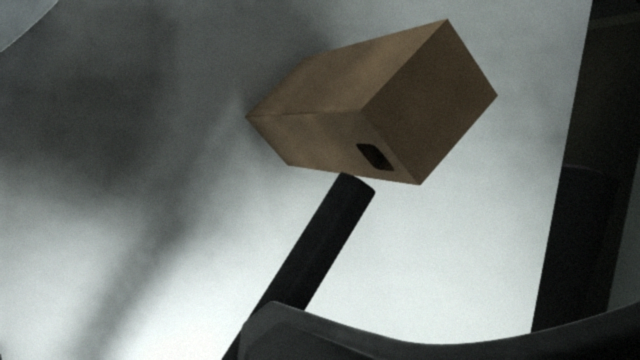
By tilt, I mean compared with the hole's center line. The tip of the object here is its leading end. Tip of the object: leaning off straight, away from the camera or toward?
Toward
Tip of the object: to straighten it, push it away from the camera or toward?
Away
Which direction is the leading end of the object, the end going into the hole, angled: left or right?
left
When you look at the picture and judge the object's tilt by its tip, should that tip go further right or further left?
The tip should go further right.
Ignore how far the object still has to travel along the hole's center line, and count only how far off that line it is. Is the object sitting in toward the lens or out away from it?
out
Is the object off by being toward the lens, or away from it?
Away from the lens, 5.2 mm.
